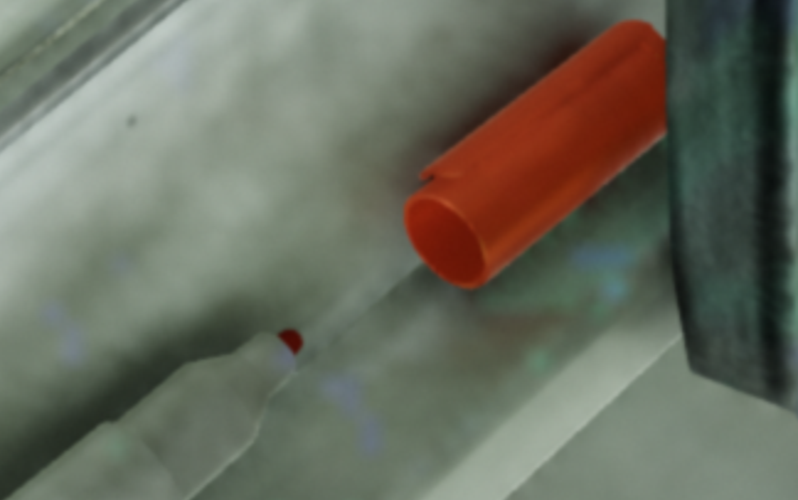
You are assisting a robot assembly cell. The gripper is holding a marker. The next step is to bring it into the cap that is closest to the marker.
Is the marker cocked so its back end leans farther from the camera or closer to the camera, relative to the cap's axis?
closer
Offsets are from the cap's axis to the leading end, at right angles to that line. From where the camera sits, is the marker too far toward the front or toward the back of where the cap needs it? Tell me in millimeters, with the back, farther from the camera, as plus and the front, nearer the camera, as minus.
+2 mm
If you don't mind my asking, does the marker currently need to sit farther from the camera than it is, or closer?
closer
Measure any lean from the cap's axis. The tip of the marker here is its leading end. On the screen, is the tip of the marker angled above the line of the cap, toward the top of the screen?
Yes
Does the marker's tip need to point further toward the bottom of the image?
Yes
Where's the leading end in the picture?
(297, 335)
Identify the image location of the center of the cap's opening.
(445, 241)
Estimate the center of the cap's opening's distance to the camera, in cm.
17.7 cm
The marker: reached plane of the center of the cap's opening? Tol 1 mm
no
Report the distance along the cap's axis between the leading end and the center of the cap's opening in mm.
25 mm
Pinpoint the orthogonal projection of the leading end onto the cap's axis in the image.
(313, 344)
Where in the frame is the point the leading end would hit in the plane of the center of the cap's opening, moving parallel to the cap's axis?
(428, 233)
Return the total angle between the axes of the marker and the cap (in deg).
6.8
